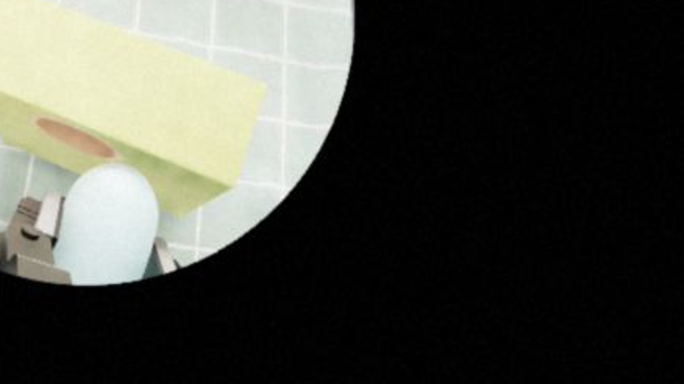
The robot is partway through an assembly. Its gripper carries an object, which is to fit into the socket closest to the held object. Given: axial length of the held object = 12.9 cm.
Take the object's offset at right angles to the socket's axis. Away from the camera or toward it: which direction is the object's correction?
Away from the camera.

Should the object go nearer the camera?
No

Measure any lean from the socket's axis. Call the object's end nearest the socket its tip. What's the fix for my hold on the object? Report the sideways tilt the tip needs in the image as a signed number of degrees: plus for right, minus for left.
2°

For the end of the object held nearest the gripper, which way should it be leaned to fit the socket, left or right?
left

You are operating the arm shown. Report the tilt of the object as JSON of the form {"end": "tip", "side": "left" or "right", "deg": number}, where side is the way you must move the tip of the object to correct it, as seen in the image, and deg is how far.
{"end": "tip", "side": "right", "deg": 2}

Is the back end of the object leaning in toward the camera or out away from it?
toward

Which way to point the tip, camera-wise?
Toward the camera.

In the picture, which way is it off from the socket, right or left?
right

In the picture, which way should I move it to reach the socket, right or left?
left

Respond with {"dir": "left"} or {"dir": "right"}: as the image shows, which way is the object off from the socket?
{"dir": "right"}
